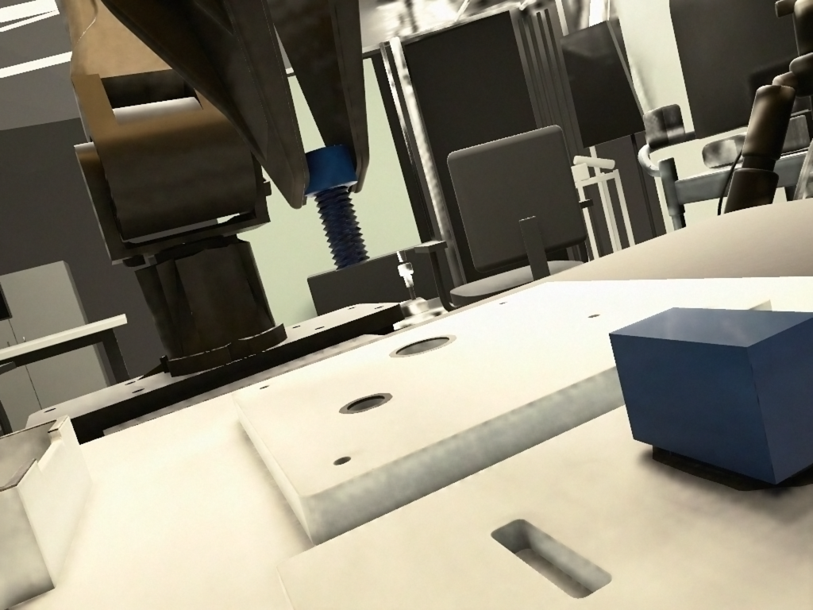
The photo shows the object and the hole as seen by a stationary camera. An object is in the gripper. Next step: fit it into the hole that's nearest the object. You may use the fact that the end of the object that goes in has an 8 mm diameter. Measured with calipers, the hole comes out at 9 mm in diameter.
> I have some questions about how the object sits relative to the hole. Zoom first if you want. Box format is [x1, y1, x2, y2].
[170, 50, 600, 480]
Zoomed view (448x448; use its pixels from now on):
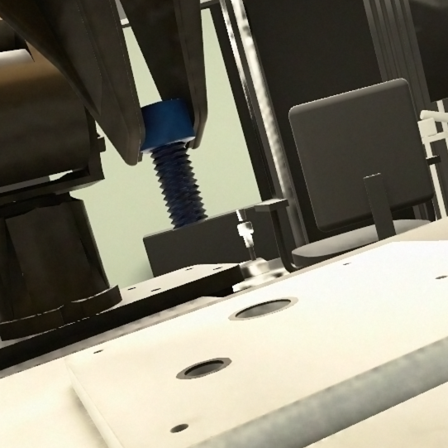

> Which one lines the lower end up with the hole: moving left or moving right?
Left

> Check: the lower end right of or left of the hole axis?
Right

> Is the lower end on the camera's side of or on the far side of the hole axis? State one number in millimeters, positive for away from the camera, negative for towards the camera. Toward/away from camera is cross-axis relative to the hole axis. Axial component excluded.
-4.3

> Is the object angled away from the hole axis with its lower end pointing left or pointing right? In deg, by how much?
Right, 1°

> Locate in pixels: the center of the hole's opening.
(204, 368)

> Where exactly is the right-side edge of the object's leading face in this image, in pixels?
(209, 219)

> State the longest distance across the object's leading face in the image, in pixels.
39 px

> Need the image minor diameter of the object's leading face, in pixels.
1 px

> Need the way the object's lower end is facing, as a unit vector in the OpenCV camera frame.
[0.28, 0.95, 0.11]

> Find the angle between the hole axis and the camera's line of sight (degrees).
75°

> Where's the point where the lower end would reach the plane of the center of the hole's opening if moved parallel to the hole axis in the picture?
(231, 365)

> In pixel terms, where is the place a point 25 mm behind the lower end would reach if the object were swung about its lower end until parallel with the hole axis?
(157, 107)
